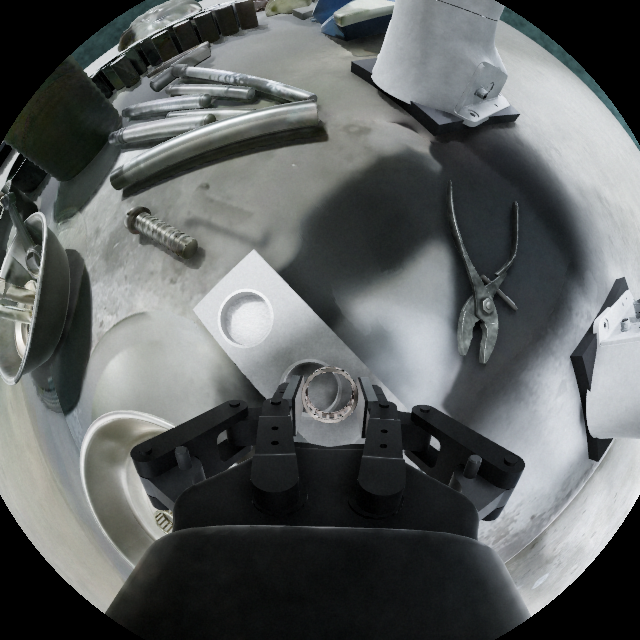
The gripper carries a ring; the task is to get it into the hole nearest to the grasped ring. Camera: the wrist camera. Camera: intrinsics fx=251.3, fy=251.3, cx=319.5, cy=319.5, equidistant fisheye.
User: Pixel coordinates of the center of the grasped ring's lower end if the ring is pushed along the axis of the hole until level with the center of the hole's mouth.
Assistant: [329, 390]
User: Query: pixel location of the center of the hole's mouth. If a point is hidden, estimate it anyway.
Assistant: [310, 390]
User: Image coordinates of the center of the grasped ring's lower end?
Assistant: [329, 391]
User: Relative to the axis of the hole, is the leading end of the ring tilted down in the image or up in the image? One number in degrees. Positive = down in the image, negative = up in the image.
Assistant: 0
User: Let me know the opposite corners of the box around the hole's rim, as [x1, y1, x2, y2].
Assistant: [282, 362, 338, 417]
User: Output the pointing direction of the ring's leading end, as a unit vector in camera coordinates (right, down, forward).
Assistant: [0.04, 0.12, 0.99]
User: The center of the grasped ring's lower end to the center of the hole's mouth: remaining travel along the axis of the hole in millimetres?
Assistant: Can't tell exactly from nearly end-on: about 0 to 17 mm. A look from the side would help.
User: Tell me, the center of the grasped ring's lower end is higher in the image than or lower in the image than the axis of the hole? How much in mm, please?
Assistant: 0 mm
